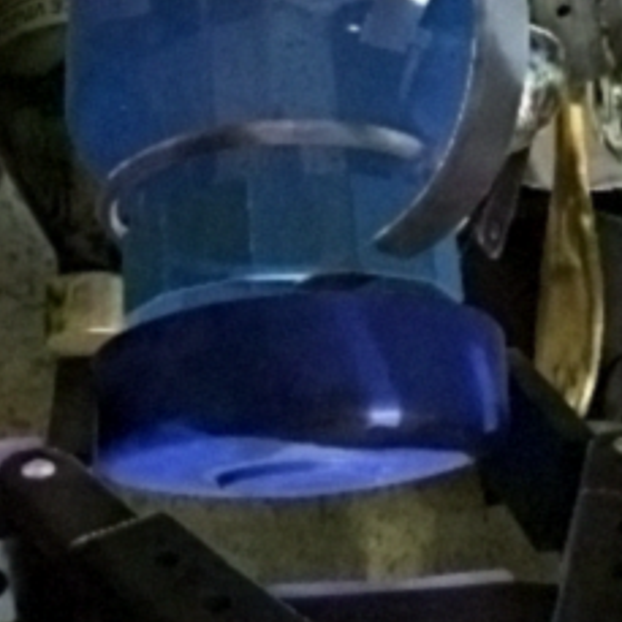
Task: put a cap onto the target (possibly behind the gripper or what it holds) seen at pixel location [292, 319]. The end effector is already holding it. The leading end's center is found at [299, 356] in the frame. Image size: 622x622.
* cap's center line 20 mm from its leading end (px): [305, 468]
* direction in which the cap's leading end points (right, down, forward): [0.00, -0.94, 0.35]
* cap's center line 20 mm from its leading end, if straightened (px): [305, 469]
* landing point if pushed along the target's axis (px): [295, 300]
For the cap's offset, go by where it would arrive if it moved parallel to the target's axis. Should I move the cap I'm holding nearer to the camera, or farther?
I should move it farther.
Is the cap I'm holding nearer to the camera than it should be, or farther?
It's nearer than it should be.
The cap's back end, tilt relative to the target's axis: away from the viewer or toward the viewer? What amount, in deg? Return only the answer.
toward, 5°
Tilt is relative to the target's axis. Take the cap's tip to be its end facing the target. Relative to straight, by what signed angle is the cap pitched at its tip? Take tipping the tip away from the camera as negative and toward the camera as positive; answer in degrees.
-5°
